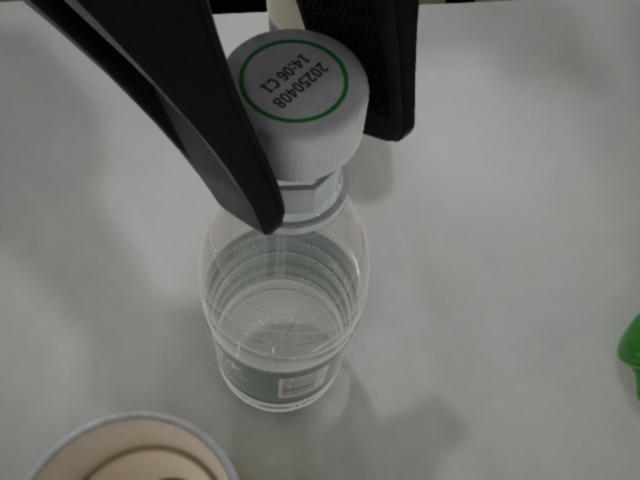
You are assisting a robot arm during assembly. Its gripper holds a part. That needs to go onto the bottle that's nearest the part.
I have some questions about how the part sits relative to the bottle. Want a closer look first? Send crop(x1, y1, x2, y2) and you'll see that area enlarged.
crop(170, 50, 450, 330)
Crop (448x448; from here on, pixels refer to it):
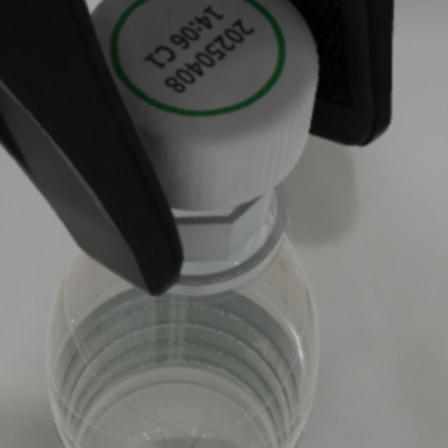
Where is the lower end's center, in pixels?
[196, 119]
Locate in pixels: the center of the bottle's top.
[195, 156]
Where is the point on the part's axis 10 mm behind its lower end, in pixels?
[197, 70]
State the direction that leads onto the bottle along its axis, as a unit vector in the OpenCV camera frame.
[-0.08, 0.47, 0.88]
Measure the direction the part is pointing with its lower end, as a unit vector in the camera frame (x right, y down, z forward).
[-0.06, 0.47, 0.88]
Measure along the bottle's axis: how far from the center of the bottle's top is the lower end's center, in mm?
13.2 mm
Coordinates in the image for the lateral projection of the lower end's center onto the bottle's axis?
[198, 99]
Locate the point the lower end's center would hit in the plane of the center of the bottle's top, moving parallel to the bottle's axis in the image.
[193, 175]
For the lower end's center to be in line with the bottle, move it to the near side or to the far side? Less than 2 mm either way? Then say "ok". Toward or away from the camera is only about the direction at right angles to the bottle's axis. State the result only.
Far side
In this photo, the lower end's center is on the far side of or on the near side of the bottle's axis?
Near side
